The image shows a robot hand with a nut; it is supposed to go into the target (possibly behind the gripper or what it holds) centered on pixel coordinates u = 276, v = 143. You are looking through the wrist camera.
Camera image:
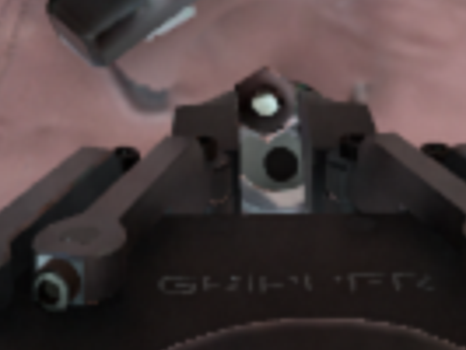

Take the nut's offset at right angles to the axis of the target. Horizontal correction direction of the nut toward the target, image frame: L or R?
R

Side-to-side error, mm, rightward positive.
-3.6 mm

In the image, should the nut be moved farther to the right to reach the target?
Yes

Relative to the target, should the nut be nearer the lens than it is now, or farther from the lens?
Farther

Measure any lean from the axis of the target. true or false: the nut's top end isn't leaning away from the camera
true
